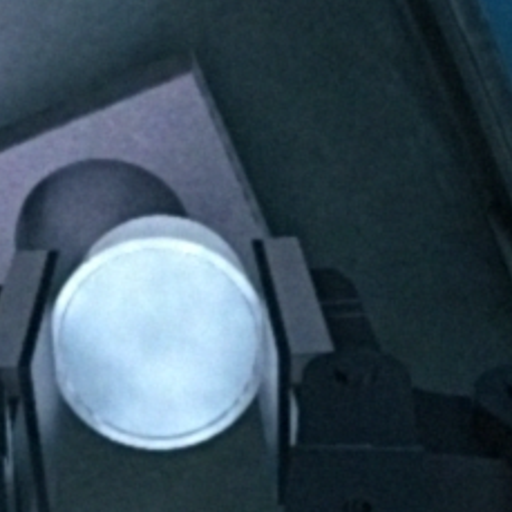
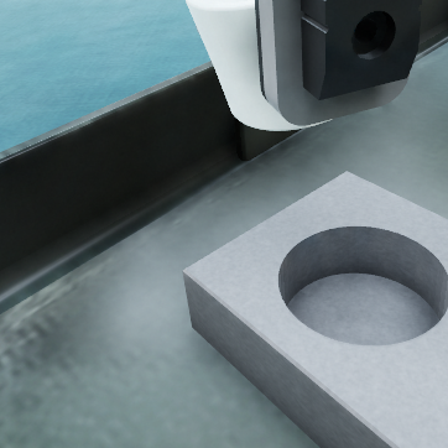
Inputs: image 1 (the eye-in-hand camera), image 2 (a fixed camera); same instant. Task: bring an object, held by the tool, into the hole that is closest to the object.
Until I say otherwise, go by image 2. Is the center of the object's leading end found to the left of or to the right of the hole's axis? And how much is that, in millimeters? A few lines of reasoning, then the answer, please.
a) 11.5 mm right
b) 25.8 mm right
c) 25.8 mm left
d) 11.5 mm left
Leading end at (301, 88), hole at (362, 278)
Gap along the axis ≈ 39.8 mm
Pushed straight in, it lands at (306, 253)
Its miss has a component of 55.3 px to the left
Scale that way ≈ 4.79 px/mm
Offset = 55.3 / 4.79 = 11.5 mm
Answer: d
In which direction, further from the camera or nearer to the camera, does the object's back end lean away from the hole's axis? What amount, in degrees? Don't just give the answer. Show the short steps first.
Leading end at (301, 88)
10 mm back along its center line: (289, 40)
If it were straight, that would be at (300, 36)
The difference has a component of 2.1 px nearer to the camera
At about 2.05 px/mm, that's 2.1 / 2.05 = 1.0 mm
Its back end leans asin(1.0 / 10) = 6° that way, so its leading end points further from the camera
Answer: 6 deg nearer
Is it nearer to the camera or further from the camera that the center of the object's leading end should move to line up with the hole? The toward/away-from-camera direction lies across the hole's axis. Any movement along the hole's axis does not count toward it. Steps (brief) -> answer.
Image 2: leading end at (301, 88), hole at (362, 278)
Image 1: leading end at (161, 302), hole at (102, 242)
Let g be the gap along the axis, d the offset away from image 2's camera, and s the offset to the right in image 2
s ≈ -11.5 mm
In image 2 it looks 33.6 mm out along the axis: 0.73 g + 0.68 d + 0.04 s = 33.6
In image 1 it looks 10.3 mm across the axis (right is positive): 0.96 d - 0.28 s = 10.3
Solving: g = 39.8 mm, d = 7.4 mm
Answer: Nearer
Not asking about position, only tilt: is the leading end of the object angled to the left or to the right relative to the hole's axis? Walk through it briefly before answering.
Leading end at (301, 88)
10 mm back along its center line: (289, 40)
If it were straight, that would be at (300, 36)
The difference has a component of 10.6 px to the left
At about 5.69 px/mm, that's 10.6 / 5.69 = 1.9 mm
Its back end leans asin(1.9 / 10) = 11° that way, so its leading end points to the right
Answer: Right
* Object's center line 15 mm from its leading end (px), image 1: (159, 328)
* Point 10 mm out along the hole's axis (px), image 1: (99, 264)
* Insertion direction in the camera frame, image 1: [0.04, -0.40, 0.91]
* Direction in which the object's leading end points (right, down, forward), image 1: [0.05, -0.20, 0.98]
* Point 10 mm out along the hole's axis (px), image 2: (363, 240)
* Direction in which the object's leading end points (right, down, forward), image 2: [0.29, 0.79, 0.54]
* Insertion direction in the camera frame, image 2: [0.09, 0.86, 0.50]
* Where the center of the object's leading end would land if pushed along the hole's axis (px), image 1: (162, 207)
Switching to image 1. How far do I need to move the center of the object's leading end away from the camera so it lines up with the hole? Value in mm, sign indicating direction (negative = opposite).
8.3
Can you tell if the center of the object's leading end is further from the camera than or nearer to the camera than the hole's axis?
Nearer
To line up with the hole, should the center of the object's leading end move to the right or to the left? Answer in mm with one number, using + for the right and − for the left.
-10.9
